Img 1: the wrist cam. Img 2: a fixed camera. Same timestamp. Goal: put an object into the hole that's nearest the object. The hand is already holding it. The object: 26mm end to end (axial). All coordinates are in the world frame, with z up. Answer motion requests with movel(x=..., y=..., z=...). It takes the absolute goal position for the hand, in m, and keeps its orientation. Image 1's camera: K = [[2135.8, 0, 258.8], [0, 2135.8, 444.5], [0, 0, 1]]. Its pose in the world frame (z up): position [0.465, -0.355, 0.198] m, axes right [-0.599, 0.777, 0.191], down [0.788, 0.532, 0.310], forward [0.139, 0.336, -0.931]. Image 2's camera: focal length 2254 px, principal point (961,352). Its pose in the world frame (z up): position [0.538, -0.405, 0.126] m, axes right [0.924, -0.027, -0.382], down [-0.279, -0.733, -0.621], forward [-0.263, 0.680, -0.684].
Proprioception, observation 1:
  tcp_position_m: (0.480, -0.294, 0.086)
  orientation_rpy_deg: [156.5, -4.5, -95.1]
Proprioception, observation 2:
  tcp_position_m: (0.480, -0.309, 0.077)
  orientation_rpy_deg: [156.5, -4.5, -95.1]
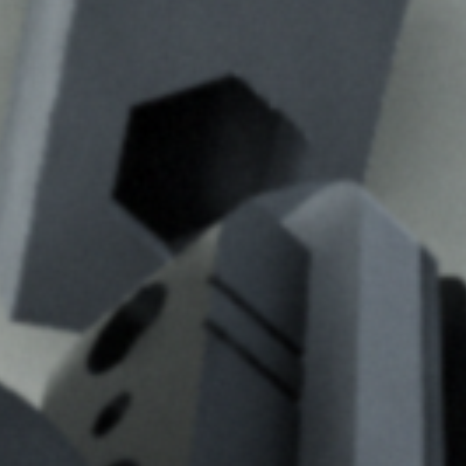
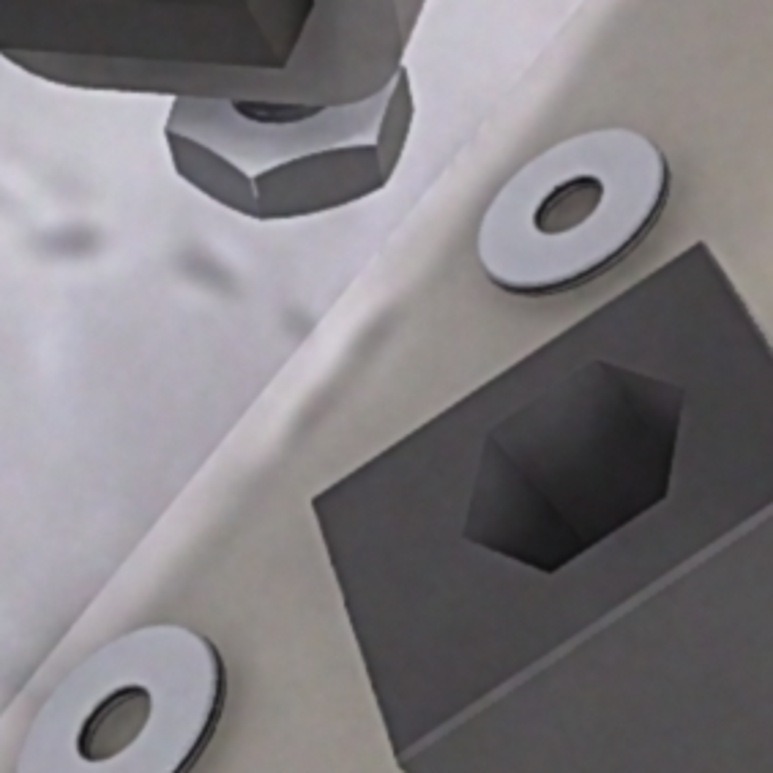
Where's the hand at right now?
(0.480, -0.309, 0.077)
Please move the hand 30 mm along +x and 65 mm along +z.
movel(x=0.510, y=-0.309, z=0.142)
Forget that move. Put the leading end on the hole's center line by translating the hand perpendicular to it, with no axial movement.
movel(x=0.481, y=-0.310, z=0.077)
